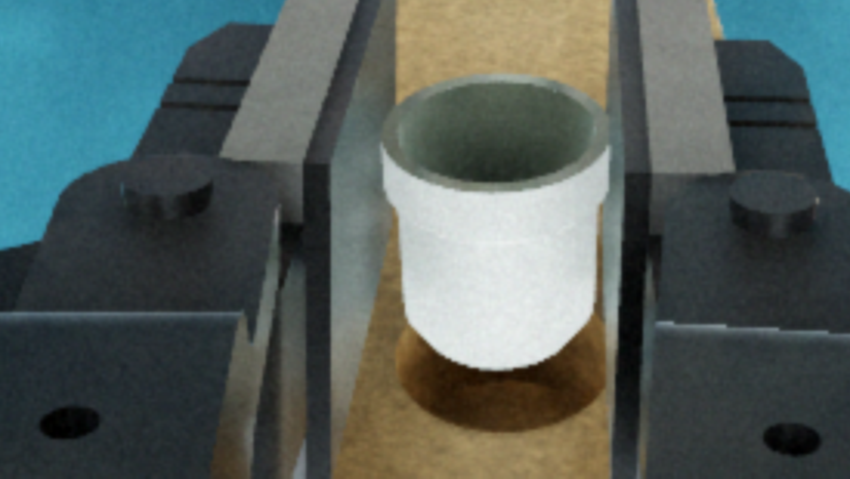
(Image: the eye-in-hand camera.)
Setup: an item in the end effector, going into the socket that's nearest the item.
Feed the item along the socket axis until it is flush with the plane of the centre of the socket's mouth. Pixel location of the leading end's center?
(499, 334)
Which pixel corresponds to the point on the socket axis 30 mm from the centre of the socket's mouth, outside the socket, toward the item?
(504, 15)
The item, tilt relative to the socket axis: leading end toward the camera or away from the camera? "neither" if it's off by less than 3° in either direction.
toward
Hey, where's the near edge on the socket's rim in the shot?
(505, 433)
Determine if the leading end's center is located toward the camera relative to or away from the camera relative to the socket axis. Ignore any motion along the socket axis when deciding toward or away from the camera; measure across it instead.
away
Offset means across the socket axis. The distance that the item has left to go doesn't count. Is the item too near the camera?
No
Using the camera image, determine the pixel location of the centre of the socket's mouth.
(505, 354)
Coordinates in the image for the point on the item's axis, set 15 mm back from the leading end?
(498, 151)
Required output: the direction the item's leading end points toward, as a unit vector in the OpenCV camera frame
[-0.03, 0.90, 0.42]
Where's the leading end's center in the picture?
(499, 320)
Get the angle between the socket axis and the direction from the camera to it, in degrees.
49°
